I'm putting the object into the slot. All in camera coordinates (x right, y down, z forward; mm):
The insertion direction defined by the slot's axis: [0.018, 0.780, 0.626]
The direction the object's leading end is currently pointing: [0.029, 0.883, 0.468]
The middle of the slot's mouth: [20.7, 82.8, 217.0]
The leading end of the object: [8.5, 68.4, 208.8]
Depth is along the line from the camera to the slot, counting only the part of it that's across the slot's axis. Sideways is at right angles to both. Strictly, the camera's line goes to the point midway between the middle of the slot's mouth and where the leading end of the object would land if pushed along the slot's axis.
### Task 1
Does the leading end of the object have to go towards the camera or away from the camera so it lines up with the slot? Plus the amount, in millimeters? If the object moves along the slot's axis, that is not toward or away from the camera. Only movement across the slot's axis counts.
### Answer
towards, 1.5 mm
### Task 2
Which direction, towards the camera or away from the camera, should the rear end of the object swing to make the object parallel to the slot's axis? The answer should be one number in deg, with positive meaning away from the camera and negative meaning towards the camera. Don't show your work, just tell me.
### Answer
-11
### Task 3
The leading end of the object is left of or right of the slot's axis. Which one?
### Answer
left
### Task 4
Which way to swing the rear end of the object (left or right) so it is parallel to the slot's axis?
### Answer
right
